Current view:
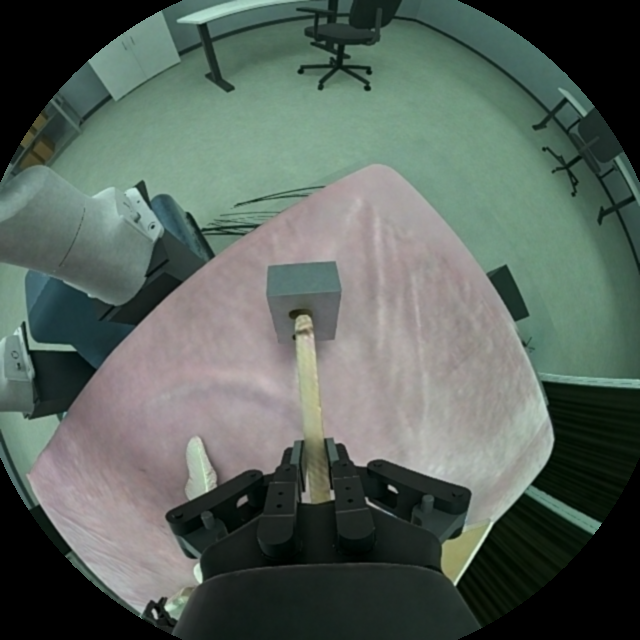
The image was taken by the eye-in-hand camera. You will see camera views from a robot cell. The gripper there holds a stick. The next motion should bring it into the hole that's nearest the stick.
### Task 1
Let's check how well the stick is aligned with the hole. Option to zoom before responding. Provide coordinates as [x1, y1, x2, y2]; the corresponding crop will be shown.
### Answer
[270, 290, 370, 390]
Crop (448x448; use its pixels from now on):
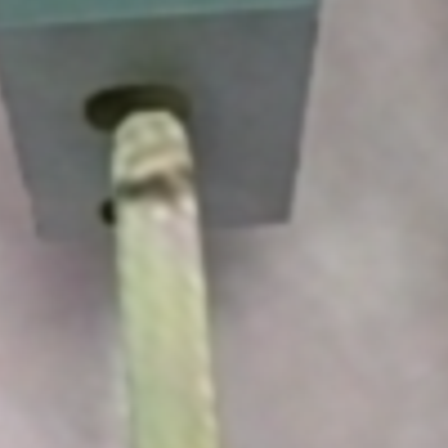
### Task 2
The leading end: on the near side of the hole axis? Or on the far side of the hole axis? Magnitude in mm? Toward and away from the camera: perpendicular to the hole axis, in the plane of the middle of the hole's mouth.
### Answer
near side, 0.1 mm
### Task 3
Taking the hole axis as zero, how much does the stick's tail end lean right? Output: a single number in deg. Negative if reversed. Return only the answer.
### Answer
0
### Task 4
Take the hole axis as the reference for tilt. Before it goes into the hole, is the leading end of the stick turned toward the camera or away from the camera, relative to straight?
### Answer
toward
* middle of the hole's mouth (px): (135, 108)
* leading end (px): (148, 118)
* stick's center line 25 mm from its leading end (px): (159, 248)
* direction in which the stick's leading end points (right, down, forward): [-0.10, -0.92, 0.38]
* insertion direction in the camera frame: [-0.10, -0.83, 0.55]
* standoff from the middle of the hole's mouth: 2.6 mm
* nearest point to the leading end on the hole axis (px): (136, 120)
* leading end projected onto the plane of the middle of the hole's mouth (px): (147, 107)
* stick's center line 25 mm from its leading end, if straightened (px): (158, 238)
